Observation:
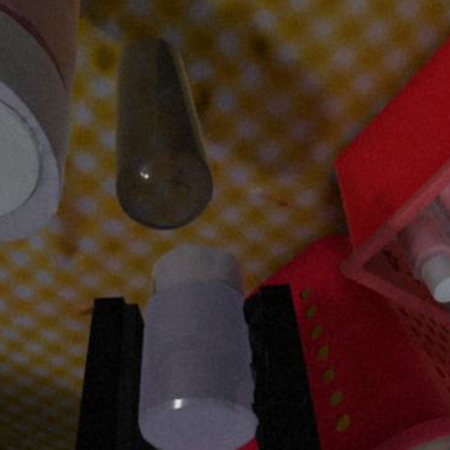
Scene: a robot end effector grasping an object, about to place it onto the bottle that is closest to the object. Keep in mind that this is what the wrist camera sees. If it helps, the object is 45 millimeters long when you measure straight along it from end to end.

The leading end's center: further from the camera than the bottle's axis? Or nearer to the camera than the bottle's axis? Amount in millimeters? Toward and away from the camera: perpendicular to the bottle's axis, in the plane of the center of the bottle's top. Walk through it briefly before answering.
Leading end at [197, 277], bottle at [167, 206]
Gap along the axis ≈ 32.2 mm
Pushed straight on, it lands at [184, 199]
Its miss has a component of 4.4 px nearer to the camera
Scale that way ≈ 2.6 px/mm
Offset = 4.4 / 2.6 = 1.7 mm
=> Nearer, 1.7 mm
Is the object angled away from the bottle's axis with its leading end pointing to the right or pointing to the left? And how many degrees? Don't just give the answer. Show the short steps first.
Leading end at [197, 277]
30 mm back along its center line: [198, 374]
If it were straight, that would be at [215, 374]
The difference has a component of 17.3 px to the left
At about 4.63 px/mm, that's 17.3 / 4.63 = 3.7 mm
Its tail end leans asin(3.7 / 30) = 7° that way, so its leading end points to the right
=> Right, 7°
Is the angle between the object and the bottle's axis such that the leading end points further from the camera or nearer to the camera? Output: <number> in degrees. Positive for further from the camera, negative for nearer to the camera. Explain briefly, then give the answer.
Leading end at [197, 277]
30 mm back along its center line: [198, 374]
If it were straight, that would be at [215, 374]
The difference has a component of 2.0 px nearer to the camera
At about 2.47 px/mm, that's 2.0 / 2.47 = 0.8 mm
Its tail end leans asin(0.8 / 30) = 2° that way, so its leading end points further from the camera
=> 2
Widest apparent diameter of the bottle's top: 60 px
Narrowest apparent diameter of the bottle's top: 46 px
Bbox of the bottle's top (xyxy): [136, 182, 197, 229]
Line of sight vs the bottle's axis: 40°
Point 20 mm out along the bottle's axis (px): [173, 252]
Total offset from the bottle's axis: 5.5 mm
